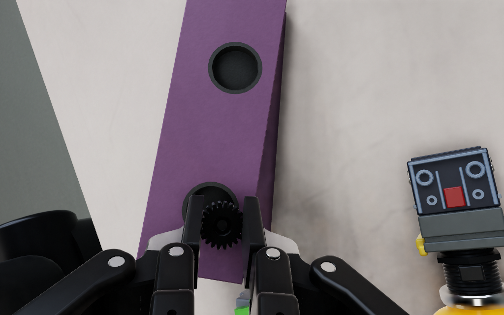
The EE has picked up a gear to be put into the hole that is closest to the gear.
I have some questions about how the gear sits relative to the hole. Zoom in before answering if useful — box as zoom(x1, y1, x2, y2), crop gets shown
zoom(150, 170, 260, 280)
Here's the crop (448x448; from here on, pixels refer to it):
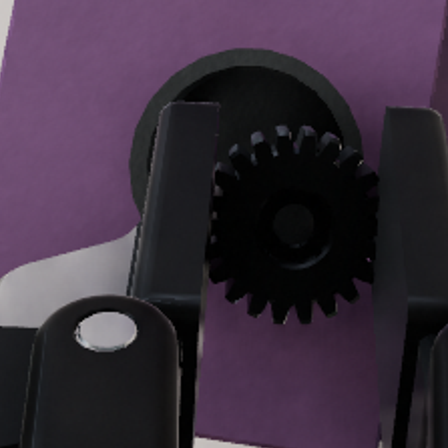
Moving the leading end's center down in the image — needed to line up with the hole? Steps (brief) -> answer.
Leading end at [291, 215], hole at [246, 164]
Gap along the axis ≈ 6.4 mm
Pushed straight in, it lands at [294, 213]
Its miss has a component of 48.8 px down in the image
Scale that way ≈ 8.14 px/mm
Offset = 48.8 / 8.14 = 6.0 mm
Answer: no
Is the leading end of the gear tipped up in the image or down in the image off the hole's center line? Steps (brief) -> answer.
Leading end at [291, 215]
10 mm back along its center line: [294, 225]
If it were straight, that would be at [285, 220]
The difference has a component of 5.8 px down in the image
At about 8.95 px/mm, that's 5.8 / 8.95 = 0.6 mm
Its rear end leans asin(0.6 / 10) = 3° that way, so its leading end points up in the image
Answer: up
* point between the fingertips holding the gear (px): [296, 179]
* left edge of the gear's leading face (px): [199, 217]
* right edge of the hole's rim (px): [346, 164]
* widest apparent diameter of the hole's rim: 201 px
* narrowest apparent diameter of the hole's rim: 196 px
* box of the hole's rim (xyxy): [148, 66, 345, 264]
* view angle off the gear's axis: 7°
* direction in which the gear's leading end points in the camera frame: [-0.11, 0.06, 0.99]
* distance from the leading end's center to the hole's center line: 8.5 mm
